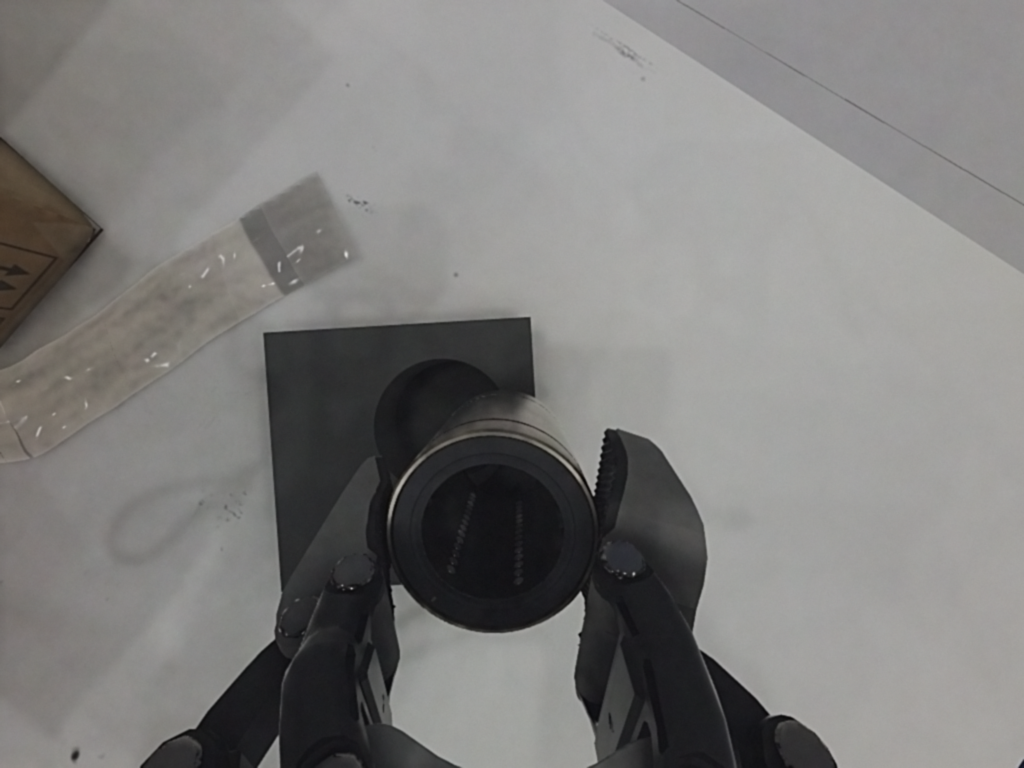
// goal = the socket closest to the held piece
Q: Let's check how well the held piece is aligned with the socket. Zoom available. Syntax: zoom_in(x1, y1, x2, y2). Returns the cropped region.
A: zoom_in(280, 240, 690, 650)
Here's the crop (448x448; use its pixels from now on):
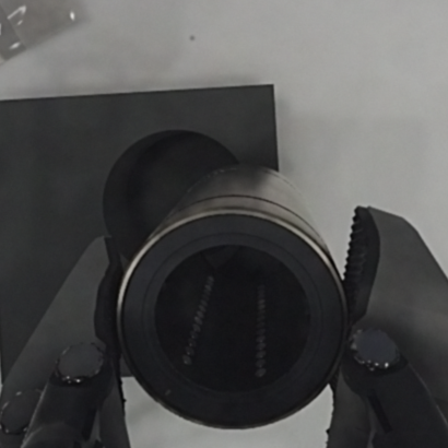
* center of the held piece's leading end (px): (244, 232)
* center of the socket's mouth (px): (177, 204)
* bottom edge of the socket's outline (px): (177, 279)
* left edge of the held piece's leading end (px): (175, 231)
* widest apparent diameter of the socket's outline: 150 px
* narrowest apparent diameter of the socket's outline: 148 px
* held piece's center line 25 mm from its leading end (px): (241, 254)
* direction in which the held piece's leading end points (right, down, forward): [0.02, -0.12, 0.99]
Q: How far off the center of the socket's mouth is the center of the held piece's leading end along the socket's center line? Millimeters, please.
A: Can't tell exactly from nearly end-on: roughly 0 to 10 mm. A side view would help.
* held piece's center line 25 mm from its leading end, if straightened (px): (243, 246)
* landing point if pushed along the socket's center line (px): (244, 230)
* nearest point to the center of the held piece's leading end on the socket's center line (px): (175, 205)
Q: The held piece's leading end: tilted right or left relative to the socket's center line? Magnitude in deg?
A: 1° right
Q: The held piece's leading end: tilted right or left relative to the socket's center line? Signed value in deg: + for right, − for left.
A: 1
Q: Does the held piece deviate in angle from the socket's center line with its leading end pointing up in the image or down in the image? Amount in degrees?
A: 6° up
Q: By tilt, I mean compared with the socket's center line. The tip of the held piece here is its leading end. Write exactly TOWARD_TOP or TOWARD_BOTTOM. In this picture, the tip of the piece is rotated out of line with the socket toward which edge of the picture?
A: TOWARD_TOP
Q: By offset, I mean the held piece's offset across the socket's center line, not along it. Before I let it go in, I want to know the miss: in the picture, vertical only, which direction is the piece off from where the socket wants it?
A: Down
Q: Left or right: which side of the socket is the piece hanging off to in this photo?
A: right
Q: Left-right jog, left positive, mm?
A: 25.5 mm
